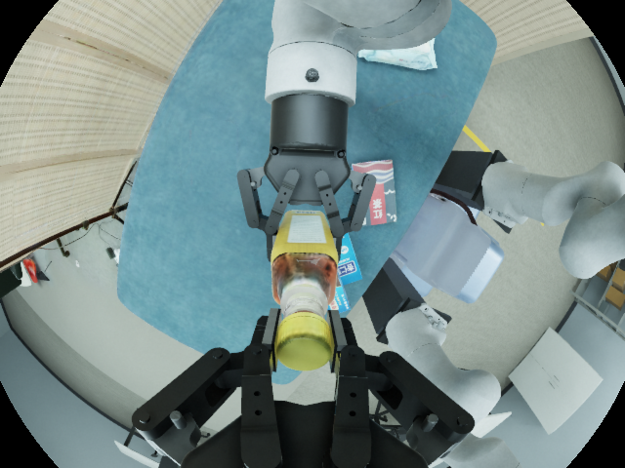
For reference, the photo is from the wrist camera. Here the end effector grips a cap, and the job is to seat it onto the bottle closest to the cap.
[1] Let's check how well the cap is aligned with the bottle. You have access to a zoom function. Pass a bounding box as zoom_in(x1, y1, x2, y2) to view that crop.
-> zoom_in(250, 270, 350, 370)
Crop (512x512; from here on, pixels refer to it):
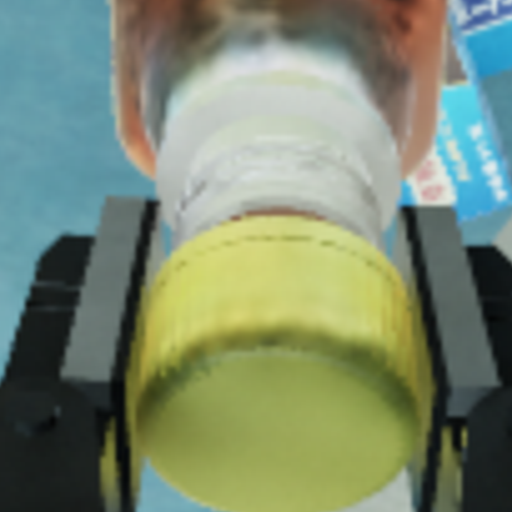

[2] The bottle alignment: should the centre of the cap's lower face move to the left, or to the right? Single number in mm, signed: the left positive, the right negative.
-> 0.0

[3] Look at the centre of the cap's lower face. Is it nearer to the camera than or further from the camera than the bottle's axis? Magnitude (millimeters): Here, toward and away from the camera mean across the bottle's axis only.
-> 0.0 mm

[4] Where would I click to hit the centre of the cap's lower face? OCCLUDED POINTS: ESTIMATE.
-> (278, 310)

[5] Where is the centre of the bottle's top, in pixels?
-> (278, 276)

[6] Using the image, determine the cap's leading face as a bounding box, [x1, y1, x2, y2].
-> [148, 211, 408, 396]

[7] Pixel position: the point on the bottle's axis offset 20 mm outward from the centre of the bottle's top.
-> (278, 389)

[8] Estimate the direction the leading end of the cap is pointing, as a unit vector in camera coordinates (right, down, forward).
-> [-0.03, -0.35, 0.94]

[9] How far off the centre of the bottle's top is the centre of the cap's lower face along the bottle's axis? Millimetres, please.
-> 6.5 mm

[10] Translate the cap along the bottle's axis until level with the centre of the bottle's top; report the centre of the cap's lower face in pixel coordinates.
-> (278, 276)
